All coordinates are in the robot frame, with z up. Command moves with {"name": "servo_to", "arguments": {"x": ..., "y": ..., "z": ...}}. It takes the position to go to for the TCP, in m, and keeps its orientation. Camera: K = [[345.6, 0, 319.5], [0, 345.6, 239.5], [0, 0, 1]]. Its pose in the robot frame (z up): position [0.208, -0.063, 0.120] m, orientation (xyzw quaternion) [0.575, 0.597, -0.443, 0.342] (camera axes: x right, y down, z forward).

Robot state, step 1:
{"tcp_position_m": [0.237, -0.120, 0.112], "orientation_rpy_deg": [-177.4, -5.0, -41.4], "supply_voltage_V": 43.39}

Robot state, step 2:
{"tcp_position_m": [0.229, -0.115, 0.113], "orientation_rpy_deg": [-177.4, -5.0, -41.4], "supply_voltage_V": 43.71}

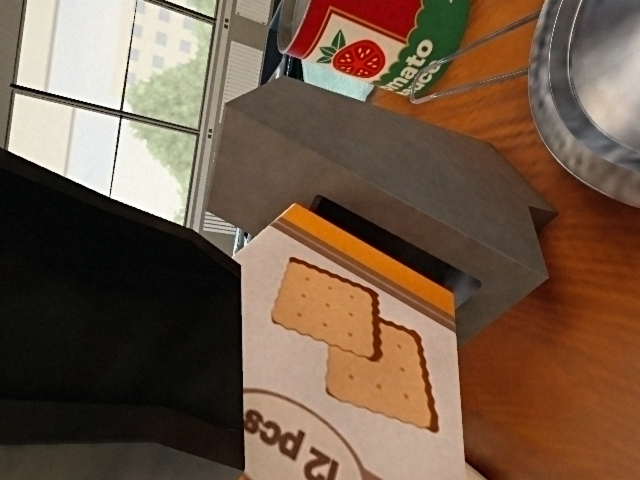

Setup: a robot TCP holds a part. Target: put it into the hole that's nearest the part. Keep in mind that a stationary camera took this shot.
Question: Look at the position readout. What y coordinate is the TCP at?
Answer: -0.115
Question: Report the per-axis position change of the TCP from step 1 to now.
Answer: [-0.008, 0.005, 0.001]
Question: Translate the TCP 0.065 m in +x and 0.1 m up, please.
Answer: {"name": "servo_to", "arguments": {"x": 0.294, "y": -0.115, "z": 0.213}}
